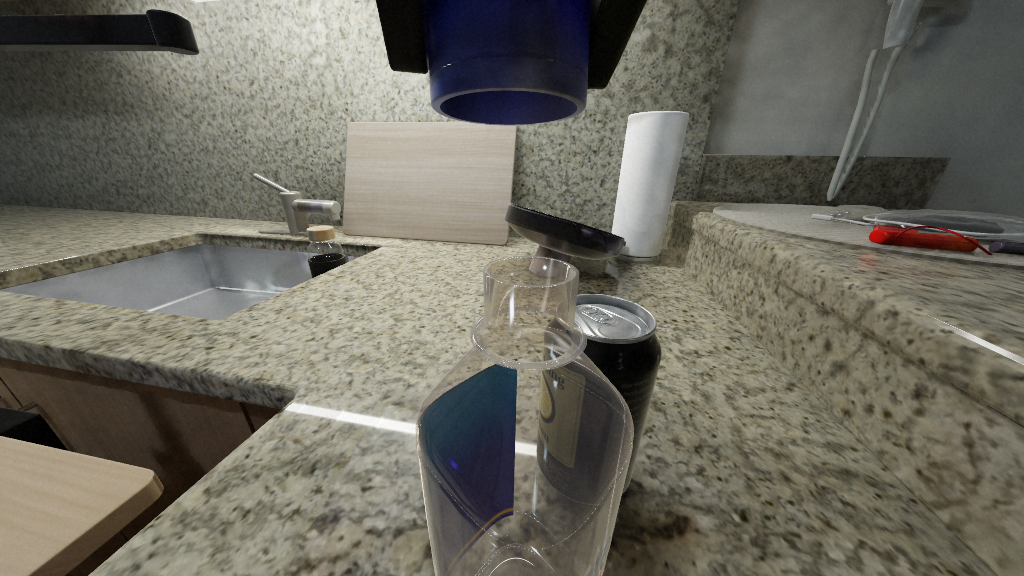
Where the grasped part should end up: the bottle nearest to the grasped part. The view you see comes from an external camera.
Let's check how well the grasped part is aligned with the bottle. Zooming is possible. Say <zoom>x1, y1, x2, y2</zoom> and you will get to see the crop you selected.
<zoom>280, 0, 800, 520</zoom>
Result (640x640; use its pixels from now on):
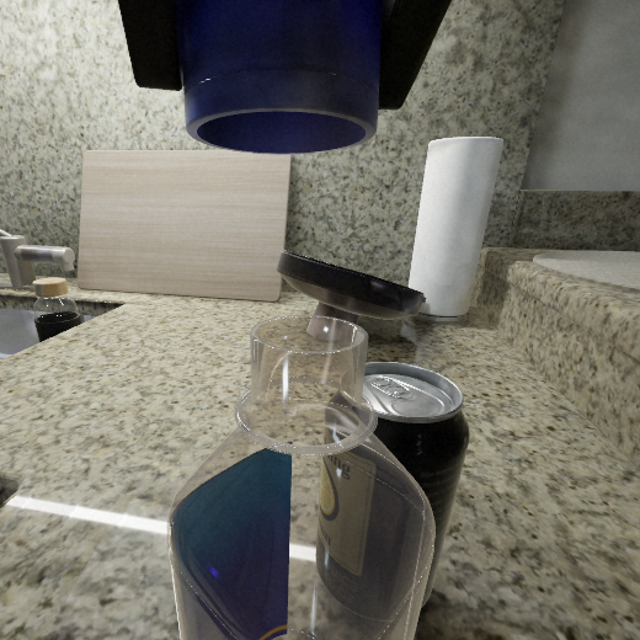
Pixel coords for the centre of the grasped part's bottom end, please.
[281, 136]
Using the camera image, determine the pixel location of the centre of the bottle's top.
[308, 332]
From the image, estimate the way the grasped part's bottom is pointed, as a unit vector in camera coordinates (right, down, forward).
[0.00, 0.95, 0.30]
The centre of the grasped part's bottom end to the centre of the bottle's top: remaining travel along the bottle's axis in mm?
35.9 mm
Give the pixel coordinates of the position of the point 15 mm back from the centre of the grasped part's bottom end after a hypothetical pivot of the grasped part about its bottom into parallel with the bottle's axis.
[282, 21]
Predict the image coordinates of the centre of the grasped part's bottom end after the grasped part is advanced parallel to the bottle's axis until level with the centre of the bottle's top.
[279, 340]
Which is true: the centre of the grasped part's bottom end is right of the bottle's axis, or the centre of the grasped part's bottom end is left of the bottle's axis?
left
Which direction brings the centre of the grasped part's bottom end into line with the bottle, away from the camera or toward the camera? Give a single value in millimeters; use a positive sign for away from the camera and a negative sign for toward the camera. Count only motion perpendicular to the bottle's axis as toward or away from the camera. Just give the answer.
5.5
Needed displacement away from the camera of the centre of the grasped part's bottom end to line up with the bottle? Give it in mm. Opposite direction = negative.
5.5
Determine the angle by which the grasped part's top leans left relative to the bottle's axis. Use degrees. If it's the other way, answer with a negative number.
1
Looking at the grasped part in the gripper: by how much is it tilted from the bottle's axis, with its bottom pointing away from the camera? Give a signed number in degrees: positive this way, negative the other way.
-5
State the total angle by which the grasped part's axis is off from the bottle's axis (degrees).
5°
